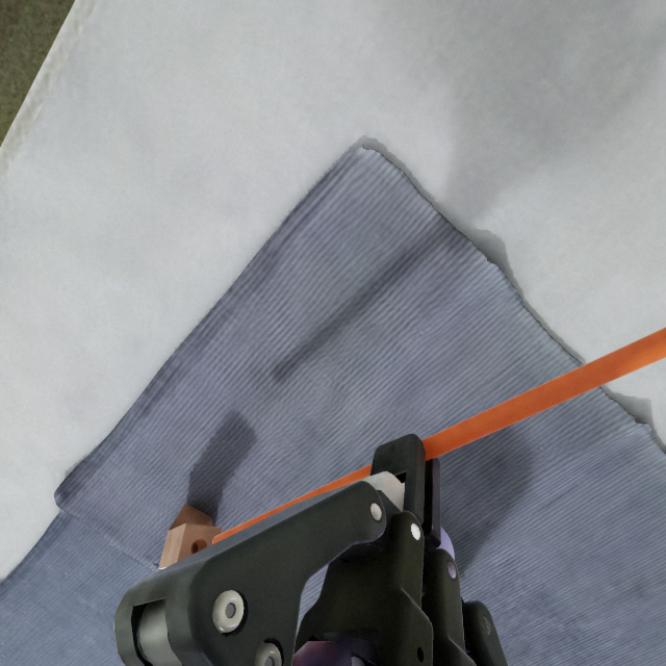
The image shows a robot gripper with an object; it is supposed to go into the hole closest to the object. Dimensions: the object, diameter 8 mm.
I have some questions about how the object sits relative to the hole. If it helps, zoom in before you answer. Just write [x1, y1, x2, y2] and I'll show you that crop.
[140, 500, 250, 610]
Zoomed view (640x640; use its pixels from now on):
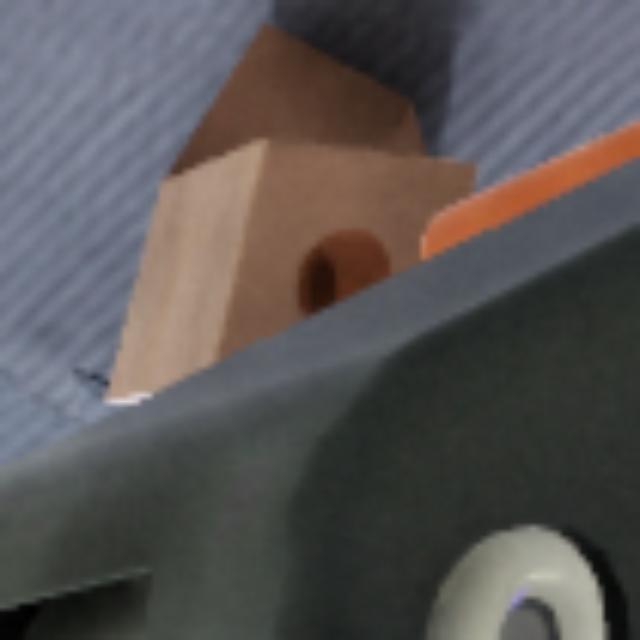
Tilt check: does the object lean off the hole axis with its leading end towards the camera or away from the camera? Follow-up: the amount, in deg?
Unclear from this view: probably between 62.0° towards and 9.0° towards. A closer look or another angle would help.
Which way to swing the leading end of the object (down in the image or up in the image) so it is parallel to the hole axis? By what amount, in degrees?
Hard to tell from this view: somewhere between 20.0° up and 33.0° down. A closer look or another angle would help.
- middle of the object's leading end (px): (455, 254)
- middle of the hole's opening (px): (344, 280)
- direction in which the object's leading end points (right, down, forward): [-0.77, 0.51, 0.39]
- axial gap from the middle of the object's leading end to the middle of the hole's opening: 30.2 mm
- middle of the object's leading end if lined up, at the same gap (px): (454, 251)
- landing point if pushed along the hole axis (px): (345, 283)
